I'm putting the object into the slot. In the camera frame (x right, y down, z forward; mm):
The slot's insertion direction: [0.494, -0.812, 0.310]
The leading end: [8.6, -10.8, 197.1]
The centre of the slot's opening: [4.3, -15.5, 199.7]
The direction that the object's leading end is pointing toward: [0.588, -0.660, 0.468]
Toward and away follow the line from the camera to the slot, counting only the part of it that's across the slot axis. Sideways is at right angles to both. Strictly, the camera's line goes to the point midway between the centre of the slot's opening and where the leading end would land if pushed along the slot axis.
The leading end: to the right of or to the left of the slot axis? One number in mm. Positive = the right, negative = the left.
+6.1
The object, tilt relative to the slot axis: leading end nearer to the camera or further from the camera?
Further
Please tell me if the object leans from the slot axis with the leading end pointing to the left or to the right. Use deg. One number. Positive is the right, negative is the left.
+9
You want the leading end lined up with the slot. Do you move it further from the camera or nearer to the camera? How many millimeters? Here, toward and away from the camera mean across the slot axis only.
2.0 mm further
